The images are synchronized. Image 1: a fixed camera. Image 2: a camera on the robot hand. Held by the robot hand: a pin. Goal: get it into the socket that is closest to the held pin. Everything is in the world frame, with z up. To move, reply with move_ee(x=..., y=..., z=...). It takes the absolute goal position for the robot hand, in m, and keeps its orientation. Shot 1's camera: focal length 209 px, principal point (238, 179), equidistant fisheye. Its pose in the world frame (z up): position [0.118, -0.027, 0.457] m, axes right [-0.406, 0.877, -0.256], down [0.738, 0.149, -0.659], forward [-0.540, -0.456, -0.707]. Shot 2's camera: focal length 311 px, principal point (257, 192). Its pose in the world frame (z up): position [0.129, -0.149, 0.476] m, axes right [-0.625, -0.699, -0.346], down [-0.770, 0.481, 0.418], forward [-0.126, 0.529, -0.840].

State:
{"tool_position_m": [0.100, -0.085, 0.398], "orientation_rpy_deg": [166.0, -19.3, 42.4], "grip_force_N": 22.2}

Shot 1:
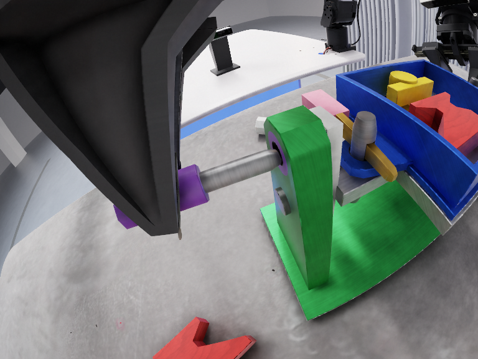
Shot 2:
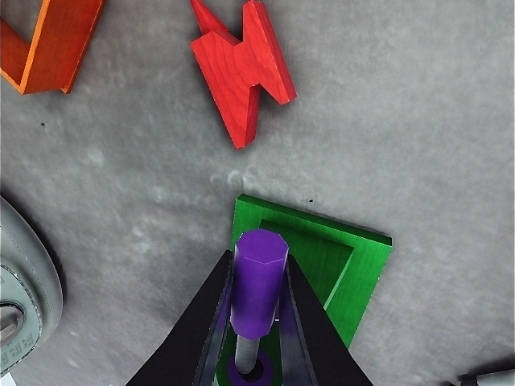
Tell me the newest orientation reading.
[166.0, -19.3, 42.4]
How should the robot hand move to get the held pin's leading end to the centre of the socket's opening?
move_ee(x=0.098, y=-0.086, z=0.397)
